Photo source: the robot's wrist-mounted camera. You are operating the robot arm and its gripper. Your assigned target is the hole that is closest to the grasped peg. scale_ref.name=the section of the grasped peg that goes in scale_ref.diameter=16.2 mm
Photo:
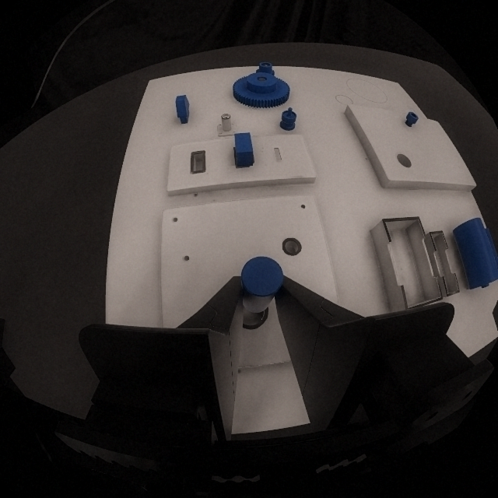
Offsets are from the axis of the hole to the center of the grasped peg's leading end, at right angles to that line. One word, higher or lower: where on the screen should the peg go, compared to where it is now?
lower
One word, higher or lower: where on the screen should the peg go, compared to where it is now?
lower
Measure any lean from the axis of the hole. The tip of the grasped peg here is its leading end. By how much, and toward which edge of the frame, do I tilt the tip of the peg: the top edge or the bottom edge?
2° toward the top edge
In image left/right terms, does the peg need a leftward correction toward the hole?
Yes
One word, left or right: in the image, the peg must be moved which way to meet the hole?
left
